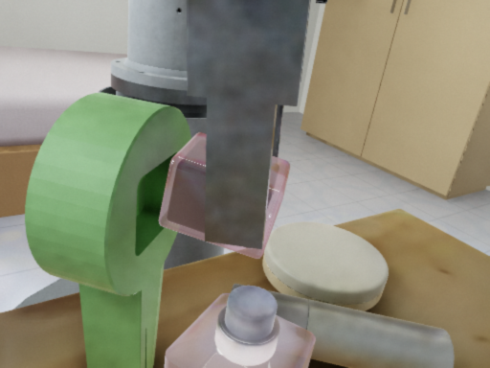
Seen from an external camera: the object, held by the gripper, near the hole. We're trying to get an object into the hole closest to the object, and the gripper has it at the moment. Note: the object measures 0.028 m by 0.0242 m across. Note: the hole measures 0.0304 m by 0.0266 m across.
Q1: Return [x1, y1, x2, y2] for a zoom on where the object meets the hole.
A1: [80, 20, 320, 260]
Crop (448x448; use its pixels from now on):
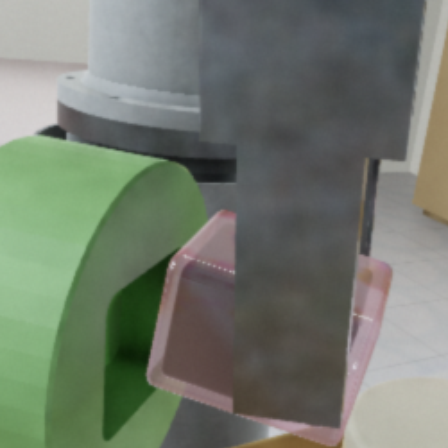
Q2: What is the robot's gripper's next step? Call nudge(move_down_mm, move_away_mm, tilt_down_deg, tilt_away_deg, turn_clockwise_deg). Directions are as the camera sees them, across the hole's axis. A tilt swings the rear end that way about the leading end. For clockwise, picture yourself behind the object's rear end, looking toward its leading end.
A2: nudge(9.5, 1.6, -5, -7, 2)
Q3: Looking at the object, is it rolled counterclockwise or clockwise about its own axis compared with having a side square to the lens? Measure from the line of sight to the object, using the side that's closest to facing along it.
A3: counterclockwise
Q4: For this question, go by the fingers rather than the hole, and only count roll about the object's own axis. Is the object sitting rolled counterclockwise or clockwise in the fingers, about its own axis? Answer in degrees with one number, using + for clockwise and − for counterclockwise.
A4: -3
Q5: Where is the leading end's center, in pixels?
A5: (184, 291)
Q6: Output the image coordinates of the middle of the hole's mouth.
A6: (146, 339)
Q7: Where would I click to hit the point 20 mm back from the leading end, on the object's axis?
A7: (294, 328)
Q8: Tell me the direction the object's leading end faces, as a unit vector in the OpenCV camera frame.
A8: [-0.95, -0.32, 0.05]
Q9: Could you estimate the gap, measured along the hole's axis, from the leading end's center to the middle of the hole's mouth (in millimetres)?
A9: 5.1
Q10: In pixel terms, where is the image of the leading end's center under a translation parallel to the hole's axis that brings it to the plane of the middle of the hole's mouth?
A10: (156, 285)
